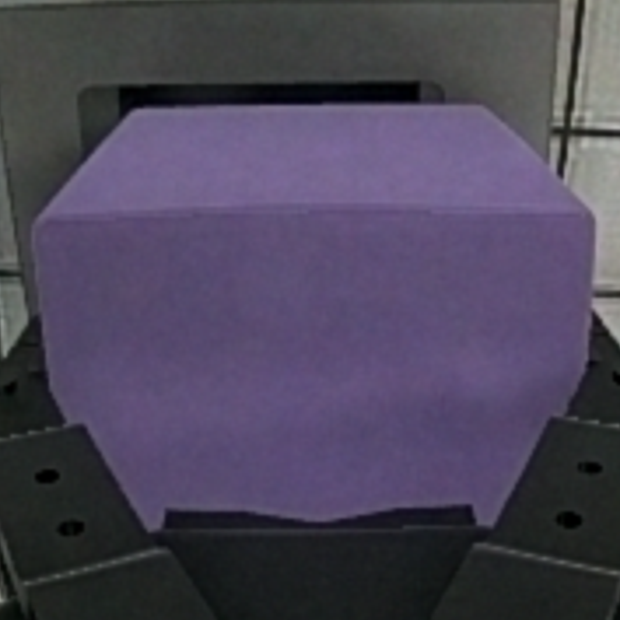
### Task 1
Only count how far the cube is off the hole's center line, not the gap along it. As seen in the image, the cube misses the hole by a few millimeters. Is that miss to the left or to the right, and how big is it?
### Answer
To the right, 9.9 mm

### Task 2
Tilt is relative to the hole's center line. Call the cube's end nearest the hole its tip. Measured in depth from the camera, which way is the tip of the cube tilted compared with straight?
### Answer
Away from the camera

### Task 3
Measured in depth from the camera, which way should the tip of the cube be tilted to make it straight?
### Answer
Toward the camera

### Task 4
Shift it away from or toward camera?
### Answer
Toward

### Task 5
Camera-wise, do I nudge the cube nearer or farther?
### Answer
nearer
